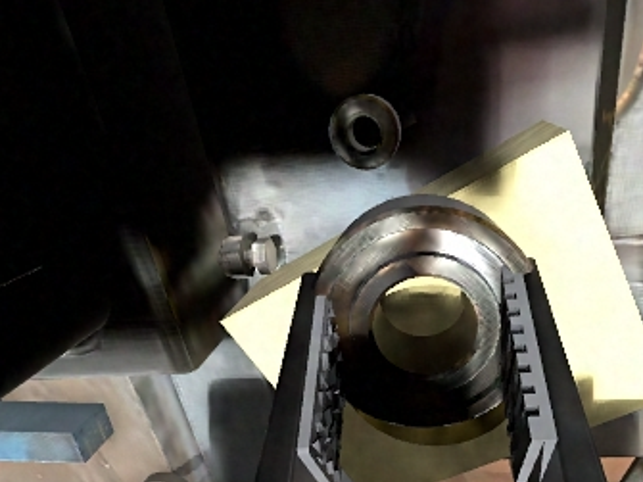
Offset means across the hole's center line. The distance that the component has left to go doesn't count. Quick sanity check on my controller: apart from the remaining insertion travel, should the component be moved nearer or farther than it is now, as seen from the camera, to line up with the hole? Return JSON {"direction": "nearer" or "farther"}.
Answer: {"direction": "farther"}
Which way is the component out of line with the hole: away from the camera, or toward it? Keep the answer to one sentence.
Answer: It is out of line toward the camera.
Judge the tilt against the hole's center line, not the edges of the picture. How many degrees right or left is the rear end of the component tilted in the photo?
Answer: 4° right.
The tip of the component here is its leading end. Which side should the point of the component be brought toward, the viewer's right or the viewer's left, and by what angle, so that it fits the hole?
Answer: The viewer's right, 4°
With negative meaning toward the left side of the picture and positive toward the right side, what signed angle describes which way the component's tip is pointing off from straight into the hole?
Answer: -4°
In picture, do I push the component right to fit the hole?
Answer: Yes
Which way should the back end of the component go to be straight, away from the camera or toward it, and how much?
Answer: Away from the camera, 6 degrees.
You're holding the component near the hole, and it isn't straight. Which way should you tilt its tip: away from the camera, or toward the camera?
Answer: toward
